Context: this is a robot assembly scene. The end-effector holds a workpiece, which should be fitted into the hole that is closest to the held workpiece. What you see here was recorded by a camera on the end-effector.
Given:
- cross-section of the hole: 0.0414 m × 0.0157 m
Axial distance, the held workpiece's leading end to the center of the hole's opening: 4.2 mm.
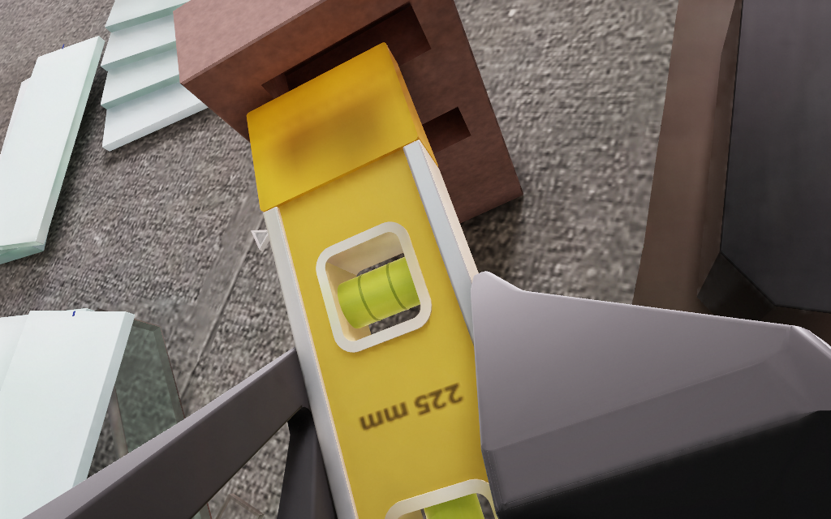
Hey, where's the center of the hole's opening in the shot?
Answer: (347, 66)
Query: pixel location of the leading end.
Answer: (320, 86)
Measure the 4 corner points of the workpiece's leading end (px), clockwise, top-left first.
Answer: (245, 112), (384, 40), (396, 60), (264, 127)
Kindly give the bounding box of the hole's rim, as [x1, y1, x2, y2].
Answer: [260, 0, 431, 121]
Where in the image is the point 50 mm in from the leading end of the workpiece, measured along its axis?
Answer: (377, 268)
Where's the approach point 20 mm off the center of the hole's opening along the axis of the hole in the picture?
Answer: (366, 124)
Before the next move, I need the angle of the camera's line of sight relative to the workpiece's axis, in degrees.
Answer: 51°
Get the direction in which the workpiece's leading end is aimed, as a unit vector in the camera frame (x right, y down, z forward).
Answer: [-0.31, -0.90, 0.31]
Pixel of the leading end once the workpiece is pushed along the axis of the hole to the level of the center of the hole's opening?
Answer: (317, 75)
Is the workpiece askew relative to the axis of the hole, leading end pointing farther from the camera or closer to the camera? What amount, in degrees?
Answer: closer, 9°
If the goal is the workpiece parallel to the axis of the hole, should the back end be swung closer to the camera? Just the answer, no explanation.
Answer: yes
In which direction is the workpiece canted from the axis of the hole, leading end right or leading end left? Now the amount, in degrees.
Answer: left, 1°
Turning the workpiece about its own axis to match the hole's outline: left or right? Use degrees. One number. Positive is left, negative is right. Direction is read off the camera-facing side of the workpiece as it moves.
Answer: 1
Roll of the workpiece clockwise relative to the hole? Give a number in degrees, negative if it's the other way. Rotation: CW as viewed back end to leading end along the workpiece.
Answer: 1
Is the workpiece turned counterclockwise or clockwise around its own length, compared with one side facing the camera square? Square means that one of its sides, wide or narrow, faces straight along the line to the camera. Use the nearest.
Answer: counterclockwise
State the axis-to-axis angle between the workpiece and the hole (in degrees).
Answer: 9°
